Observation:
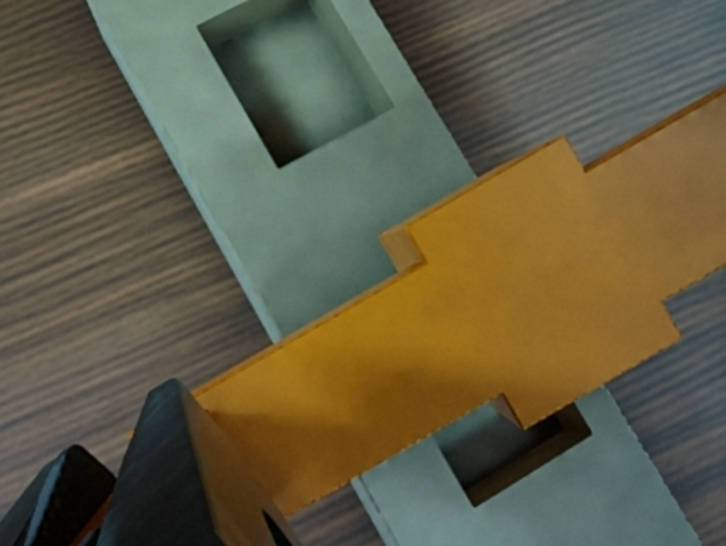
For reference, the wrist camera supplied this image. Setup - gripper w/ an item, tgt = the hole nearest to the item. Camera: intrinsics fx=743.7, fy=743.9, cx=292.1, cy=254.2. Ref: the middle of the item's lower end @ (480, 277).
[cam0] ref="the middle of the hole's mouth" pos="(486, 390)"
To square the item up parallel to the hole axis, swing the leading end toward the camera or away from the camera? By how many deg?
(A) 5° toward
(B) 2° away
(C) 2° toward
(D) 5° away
A

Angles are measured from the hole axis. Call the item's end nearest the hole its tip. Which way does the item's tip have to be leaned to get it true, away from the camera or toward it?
Toward

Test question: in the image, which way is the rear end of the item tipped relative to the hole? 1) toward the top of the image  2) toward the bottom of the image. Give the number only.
2

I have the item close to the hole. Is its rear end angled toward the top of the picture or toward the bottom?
Bottom

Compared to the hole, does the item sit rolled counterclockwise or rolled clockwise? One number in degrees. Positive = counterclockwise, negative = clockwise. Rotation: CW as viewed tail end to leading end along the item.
1
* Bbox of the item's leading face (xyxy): [377, 167, 584, 388]
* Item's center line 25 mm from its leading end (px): (529, 281)
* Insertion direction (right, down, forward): [-0.06, 0.17, 0.98]
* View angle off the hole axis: 18°
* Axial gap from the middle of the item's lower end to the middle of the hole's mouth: 5.1 mm
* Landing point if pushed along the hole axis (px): (471, 281)
